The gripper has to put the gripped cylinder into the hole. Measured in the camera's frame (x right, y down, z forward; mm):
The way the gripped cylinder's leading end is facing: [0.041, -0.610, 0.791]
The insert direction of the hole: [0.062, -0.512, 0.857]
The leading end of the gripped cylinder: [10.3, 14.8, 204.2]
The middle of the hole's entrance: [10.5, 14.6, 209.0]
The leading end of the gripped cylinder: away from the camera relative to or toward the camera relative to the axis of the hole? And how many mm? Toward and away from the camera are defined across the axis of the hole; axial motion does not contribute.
toward, 2.2 mm
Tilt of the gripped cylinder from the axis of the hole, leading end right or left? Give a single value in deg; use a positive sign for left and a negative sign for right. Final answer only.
1
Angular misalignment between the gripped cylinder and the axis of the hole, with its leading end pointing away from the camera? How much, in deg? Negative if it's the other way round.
-7
